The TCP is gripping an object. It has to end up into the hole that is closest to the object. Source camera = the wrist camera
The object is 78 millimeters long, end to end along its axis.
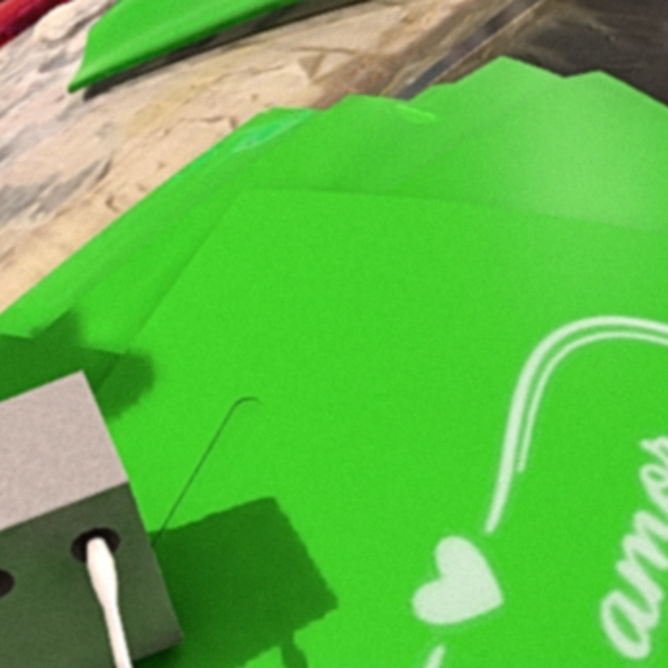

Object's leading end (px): (95, 539)
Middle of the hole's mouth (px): (95, 545)
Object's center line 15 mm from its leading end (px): (109, 603)
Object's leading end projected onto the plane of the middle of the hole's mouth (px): (93, 533)

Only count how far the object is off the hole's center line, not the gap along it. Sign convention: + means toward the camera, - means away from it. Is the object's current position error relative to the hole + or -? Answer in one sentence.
The error is +.

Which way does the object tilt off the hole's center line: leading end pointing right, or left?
Right

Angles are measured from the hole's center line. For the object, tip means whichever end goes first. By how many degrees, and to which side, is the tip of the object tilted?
5.0° to the right
